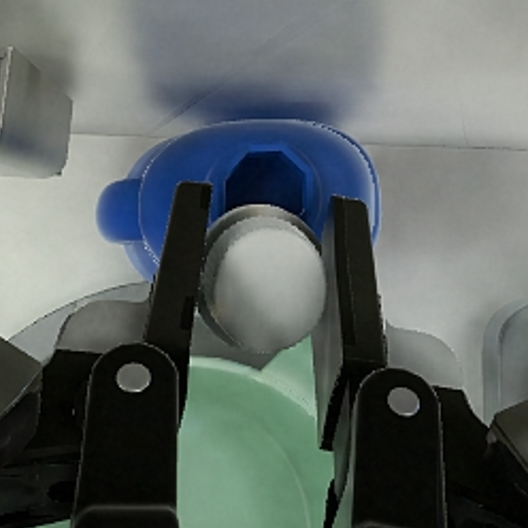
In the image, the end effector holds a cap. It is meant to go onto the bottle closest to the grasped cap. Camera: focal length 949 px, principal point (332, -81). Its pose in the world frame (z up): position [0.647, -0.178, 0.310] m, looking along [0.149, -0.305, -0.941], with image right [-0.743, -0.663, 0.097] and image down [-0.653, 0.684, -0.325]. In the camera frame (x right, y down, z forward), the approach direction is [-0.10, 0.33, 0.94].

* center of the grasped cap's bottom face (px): (257, 274)
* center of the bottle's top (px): (266, 193)
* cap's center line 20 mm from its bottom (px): (266, 284)
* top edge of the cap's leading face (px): (259, 204)
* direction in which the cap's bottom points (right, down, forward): [-0.16, 0.27, 0.95]
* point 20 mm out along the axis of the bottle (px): (269, 187)

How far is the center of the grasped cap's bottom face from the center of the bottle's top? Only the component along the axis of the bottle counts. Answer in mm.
Can't tell exactly when looking along the axis: about 0 to 20 mm. A side view would help.
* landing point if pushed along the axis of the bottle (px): (256, 274)

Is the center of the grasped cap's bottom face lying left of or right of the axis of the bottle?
left

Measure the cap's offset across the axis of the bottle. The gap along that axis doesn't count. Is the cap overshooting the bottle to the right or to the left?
left

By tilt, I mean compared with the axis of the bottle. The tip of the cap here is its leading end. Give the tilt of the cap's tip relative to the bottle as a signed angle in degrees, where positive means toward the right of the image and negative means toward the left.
-3.5°

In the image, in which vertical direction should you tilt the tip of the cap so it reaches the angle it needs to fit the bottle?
Down

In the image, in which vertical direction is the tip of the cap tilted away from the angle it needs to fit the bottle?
Up

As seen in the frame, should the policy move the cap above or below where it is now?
Above

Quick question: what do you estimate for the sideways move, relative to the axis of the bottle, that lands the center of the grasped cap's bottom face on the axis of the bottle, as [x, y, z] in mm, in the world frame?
[8.8, -12.0, 0.0]

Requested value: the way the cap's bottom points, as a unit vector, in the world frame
[0.08, 0.00, -1.00]

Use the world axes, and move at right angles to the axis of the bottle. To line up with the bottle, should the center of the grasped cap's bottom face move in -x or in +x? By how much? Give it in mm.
+x, 8.8 mm
